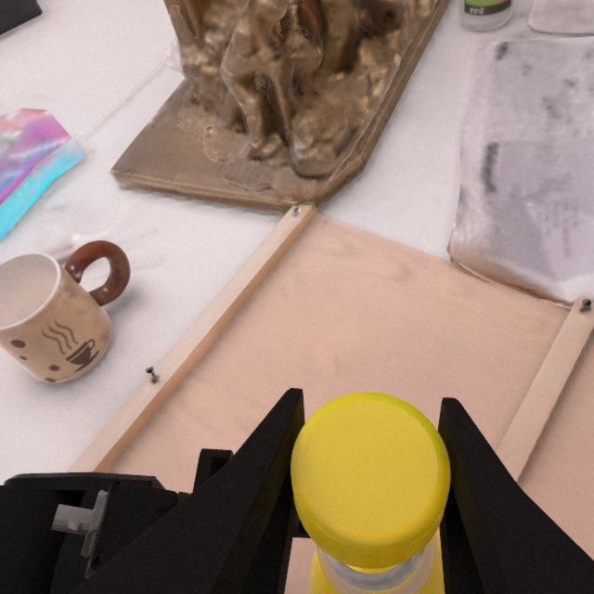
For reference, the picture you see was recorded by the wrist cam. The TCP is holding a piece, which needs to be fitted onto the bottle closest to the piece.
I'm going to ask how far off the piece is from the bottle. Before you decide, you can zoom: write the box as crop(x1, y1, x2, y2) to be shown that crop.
crop(250, 304, 540, 594)
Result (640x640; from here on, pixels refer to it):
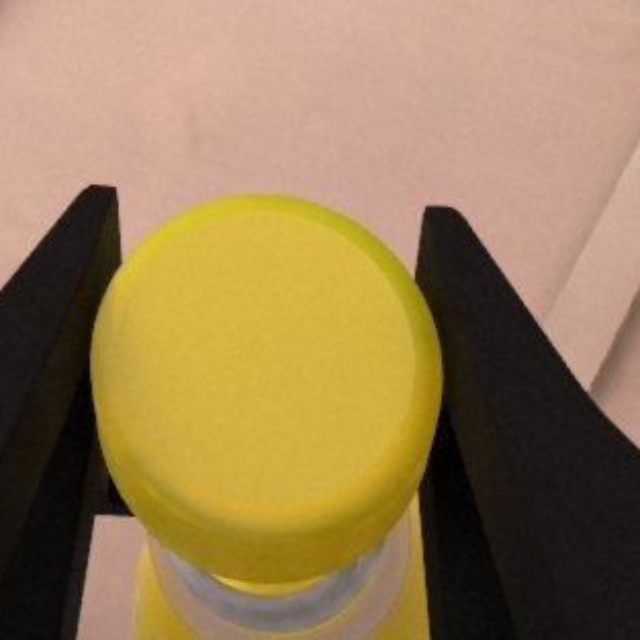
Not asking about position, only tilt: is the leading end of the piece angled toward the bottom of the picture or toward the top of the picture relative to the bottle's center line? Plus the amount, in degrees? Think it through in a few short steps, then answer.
Leading end at (261, 407)
10 mm back along its center line: (262, 376)
If it were straight, that would be at (249, 373)
The difference has a component of 3.7 px toward the bottom of the picture
At about 11.2 px/mm, that's 3.7 / 11.2 = 0.3 mm
Its top leans asin(0.3 / 10) = 2° that way, so its leading end points toward the top of the picture
Answer: up, 2 deg
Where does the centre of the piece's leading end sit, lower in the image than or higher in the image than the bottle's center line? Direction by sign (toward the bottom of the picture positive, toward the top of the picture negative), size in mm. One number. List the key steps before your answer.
Leading end at (261, 407), bottle at (263, 489)
Gap along the axis ≈ 28.2 mm
Pushed straight on, it lands at (287, 483)
Its miss has a component of 4.3 px toward the top of the picture
Scale that way ≈ 9.26 px/mm
Offset = 4.3 / 9.26 = 0.5 mm
Answer: -0.5
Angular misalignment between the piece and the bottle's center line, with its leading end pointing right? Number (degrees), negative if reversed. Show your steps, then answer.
Leading end at (261, 407)
10 mm back along its center line: (262, 376)
If it were straight, that would be at (249, 373)
The difference has a component of 13.1 px right
At about 11.23 px/mm, that's 13.1 / 11.23 = 1.2 mm
Its top leans asin(1.2 / 10) = 7° that way, so its leading end points left
Answer: -7
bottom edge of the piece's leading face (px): (273, 587)
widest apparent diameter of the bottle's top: 233 px
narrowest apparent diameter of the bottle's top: 220 px
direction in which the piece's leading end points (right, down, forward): [0.09, 0.56, 0.83]
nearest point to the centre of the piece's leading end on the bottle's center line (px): (233, 414)
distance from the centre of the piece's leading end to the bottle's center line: 2.7 mm
